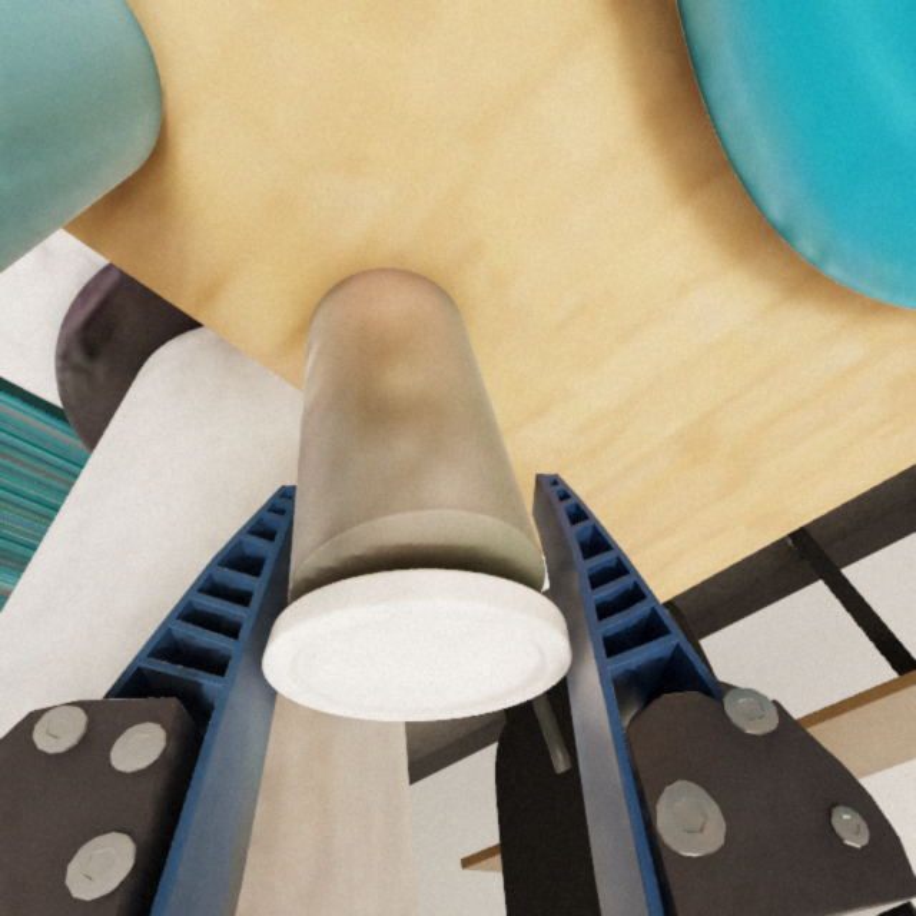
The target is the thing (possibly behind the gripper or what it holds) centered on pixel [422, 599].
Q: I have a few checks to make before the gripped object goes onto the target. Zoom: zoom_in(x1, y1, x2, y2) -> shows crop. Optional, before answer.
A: zoom_in(150, 270, 680, 800)
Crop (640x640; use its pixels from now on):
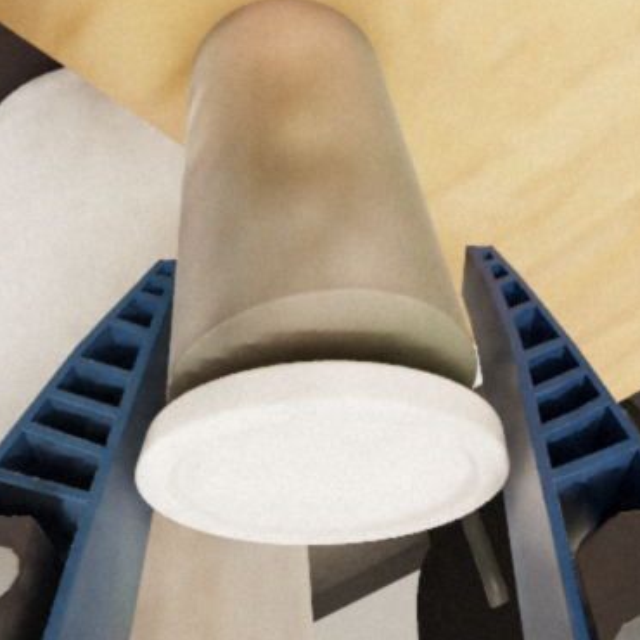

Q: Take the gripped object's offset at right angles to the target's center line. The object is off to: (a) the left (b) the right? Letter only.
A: a

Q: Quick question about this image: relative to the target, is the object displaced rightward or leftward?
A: It's displaced leftward.

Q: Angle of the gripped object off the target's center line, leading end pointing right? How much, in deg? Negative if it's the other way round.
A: 7

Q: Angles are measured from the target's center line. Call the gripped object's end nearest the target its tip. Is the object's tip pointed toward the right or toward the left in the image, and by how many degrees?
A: Toward the right, 7°

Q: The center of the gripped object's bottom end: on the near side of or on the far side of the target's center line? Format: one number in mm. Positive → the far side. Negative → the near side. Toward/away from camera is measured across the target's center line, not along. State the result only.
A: 2.0

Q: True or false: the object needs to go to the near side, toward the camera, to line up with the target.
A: True

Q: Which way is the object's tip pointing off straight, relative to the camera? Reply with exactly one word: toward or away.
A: toward

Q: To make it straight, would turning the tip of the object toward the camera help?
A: No

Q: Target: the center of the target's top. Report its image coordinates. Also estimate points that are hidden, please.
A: [328, 397]

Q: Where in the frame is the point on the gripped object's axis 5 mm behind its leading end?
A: [326, 490]

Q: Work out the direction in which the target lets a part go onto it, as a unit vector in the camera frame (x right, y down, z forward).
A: [-0.16, -0.66, 0.74]

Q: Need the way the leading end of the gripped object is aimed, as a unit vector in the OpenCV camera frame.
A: [-0.04, -0.74, 0.67]

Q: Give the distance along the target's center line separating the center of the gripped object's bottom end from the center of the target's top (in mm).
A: 5.6 mm

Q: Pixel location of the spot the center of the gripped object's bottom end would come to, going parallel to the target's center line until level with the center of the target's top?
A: [321, 407]

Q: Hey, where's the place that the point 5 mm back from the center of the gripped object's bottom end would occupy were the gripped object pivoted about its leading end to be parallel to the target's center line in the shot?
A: [331, 487]

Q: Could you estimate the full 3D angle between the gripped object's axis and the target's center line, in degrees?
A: 9°
